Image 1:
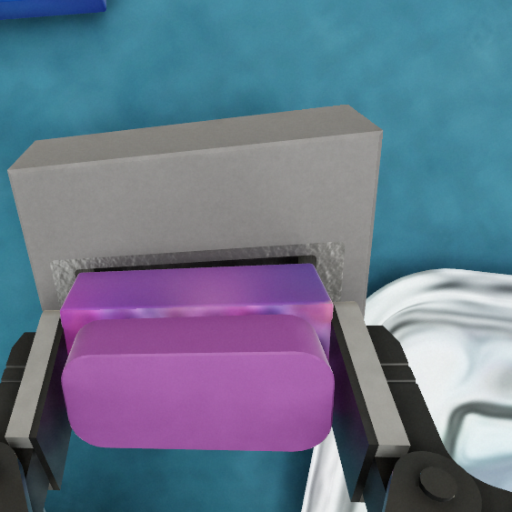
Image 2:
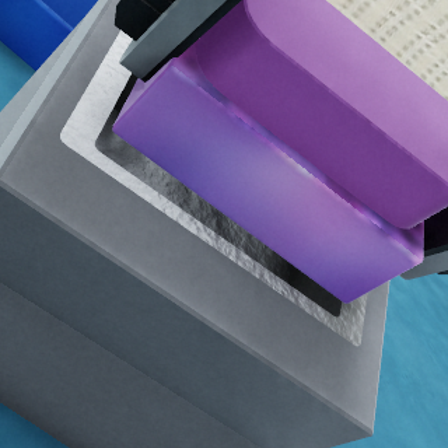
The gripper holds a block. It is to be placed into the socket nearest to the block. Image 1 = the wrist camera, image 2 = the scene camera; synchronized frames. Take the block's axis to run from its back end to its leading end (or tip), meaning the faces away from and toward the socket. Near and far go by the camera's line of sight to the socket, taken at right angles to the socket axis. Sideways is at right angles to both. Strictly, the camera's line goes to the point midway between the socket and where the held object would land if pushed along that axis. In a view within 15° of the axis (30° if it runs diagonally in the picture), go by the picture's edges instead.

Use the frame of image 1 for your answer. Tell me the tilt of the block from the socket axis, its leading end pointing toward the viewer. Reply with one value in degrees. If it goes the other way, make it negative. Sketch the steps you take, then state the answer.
If it were straight, the block would be seen about 35° from end-on
It's seen about 31° from end-on
Its back end leans 35 - 31 = 4° toward the viewer, so its leading end points away from the viewer
So: -4
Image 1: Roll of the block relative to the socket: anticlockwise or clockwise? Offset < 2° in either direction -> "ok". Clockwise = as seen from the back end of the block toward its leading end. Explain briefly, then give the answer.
Across its leading end, its midline runs from (85, 319) to (311, 314)
Matched to the socket, that would run from (85, 321) to (311, 311)
So it's rolled about 1° clockwise
So: ok
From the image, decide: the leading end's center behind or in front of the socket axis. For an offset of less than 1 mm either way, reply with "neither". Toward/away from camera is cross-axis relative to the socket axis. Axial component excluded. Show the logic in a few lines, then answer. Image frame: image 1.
Image 1: leading end at (193, 316), socket at (194, 313)
Image 2: leading end at (246, 173), socket at (239, 180)
Let g be the gap along the axis, d the offset away from image 1's camera, and s the offset to the right in image 1
s ≈ -0.2 mm
In image 1 it looks 1.0 mm out along the axis: 0.57 g + 0.82 d = 1.0
In image 2 it looks 2.0 mm out along the axis: 0.75 g - 0.61 d + 0.27 s = 2.0
Solving: g = 2.4 mm, d = -0.4 mm
So: neither
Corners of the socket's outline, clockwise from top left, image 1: (74, 269), (316, 254), (312, 355), (92, 361)
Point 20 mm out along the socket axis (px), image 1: (195, 360)
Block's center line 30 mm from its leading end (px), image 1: (195, 386)
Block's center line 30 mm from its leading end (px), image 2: (348, 95)
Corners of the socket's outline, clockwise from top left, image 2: (145, 46), (357, 207), (339, 320), (92, 146)
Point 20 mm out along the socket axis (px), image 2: (302, 136)
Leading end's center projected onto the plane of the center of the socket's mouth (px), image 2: (239, 178)
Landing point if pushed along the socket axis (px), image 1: (193, 311)
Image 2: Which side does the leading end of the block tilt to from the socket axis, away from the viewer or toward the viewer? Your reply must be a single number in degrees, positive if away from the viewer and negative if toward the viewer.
-4
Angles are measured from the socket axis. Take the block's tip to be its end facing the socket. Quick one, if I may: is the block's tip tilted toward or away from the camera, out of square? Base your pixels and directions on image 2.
Toward
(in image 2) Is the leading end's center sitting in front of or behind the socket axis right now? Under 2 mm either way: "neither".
neither
